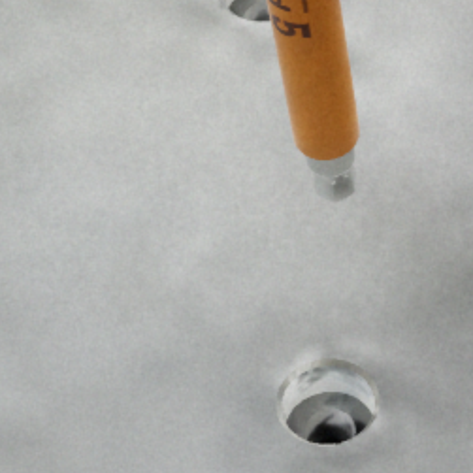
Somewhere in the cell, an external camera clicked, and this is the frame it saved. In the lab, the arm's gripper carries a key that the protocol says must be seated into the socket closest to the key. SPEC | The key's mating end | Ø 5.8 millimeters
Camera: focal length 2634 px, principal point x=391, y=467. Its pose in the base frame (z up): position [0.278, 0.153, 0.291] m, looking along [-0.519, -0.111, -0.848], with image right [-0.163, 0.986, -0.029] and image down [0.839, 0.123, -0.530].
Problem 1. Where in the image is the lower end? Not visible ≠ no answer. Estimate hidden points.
x=336, y=188

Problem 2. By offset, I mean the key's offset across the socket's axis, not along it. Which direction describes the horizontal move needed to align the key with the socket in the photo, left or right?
Left

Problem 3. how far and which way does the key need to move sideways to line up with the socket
3.2 mm left

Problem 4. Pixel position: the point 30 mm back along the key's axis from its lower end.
x=309, y=34

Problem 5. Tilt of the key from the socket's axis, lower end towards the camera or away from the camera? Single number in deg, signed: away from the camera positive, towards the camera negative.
4

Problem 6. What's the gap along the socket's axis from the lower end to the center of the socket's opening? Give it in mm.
31.0 mm

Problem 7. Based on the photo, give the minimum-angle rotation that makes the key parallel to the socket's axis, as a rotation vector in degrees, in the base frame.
[-2, -5, 0]

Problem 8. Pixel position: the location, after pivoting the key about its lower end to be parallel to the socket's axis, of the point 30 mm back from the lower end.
x=322, y=16

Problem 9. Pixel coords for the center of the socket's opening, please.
x=327, y=402

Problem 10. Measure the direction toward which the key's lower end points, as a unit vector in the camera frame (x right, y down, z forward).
[0.08, 0.46, 0.89]

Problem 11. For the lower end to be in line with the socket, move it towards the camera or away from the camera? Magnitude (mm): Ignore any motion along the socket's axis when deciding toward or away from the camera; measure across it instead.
towards, 9.4 mm

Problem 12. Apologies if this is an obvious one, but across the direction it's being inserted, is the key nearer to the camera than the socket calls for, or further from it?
further

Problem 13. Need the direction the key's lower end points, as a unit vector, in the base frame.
[-0.09, 0.03, -1.00]

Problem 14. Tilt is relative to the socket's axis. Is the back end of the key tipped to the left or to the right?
left

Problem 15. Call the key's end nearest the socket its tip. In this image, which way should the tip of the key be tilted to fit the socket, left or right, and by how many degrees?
Left, 3 degrees

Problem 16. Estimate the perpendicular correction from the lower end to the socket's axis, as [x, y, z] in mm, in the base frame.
[9.9, -0.8, 0.0]

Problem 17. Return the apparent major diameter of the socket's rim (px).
94 px

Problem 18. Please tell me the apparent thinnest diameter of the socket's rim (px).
79 px

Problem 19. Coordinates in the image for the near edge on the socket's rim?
x=330, y=441

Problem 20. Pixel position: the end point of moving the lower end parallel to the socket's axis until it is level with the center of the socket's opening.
x=347, y=338
